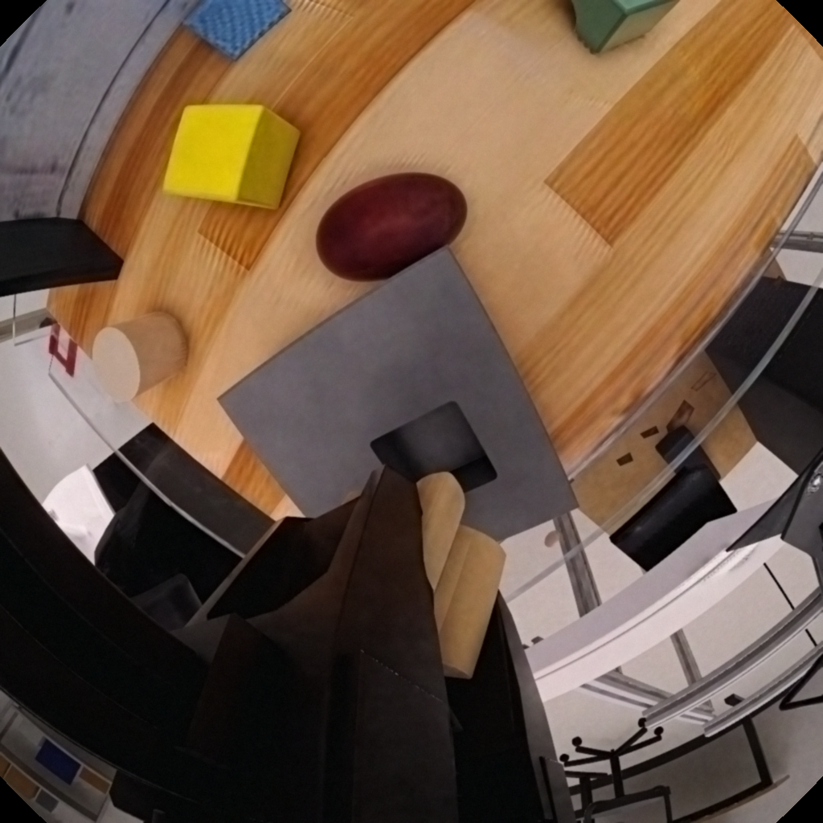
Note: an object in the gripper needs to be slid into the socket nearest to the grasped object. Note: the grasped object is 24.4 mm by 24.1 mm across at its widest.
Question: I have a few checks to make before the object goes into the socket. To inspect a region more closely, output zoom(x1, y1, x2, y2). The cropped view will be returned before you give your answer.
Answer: zoom(250, 280, 620, 650)
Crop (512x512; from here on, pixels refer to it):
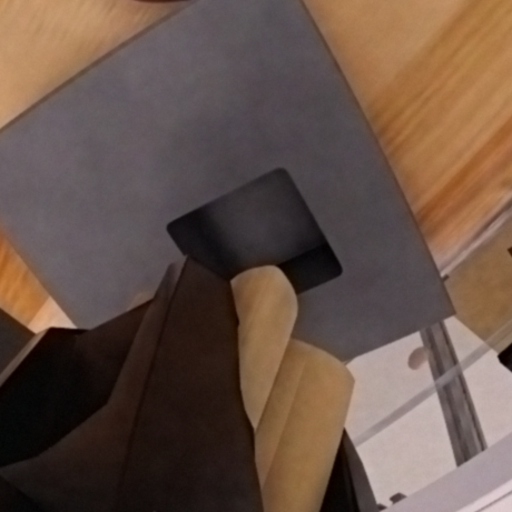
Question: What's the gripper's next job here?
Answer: Swing the object's rear end 13 deg right and 14 deg toward the camera, pivoting on its leading end. Move the object 4 mm away from the camera. Then push it straight in.
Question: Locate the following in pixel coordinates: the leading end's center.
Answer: (245, 340)
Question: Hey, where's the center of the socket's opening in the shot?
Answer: (255, 250)
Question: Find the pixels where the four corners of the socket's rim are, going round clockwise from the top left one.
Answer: (162, 225), (283, 164), (345, 273), (231, 322)
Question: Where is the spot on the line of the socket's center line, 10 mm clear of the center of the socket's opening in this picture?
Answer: (252, 278)
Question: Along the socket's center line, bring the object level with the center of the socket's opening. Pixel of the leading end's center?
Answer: (257, 232)
